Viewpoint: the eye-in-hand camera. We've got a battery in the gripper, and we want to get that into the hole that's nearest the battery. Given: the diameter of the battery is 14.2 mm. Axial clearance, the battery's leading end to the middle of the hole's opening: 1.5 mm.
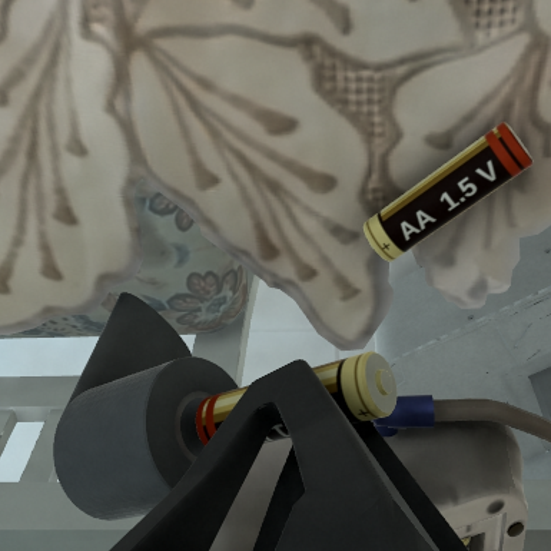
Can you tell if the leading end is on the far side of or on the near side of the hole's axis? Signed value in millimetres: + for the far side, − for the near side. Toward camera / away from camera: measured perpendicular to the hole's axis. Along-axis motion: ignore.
+2.1
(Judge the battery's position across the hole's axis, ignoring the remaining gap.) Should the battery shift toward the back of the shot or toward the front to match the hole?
Toward the front
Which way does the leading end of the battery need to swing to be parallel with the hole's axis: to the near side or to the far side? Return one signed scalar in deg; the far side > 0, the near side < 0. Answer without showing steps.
+3
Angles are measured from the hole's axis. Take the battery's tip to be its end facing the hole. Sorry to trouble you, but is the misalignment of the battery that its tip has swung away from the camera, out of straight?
No
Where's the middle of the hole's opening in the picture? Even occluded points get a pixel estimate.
[203, 428]
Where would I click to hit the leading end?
[213, 425]
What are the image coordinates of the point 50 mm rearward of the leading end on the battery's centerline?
[386, 381]
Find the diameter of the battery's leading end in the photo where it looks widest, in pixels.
57 px
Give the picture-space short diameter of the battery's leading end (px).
38 px
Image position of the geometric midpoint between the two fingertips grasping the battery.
[305, 394]
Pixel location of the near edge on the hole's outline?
[181, 434]
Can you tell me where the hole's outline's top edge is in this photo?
[196, 398]
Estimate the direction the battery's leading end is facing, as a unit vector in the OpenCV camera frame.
[-0.80, 0.29, 0.52]
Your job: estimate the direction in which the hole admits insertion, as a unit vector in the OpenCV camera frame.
[-0.77, 0.29, 0.57]
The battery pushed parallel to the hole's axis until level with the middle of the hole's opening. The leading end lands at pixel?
[209, 426]
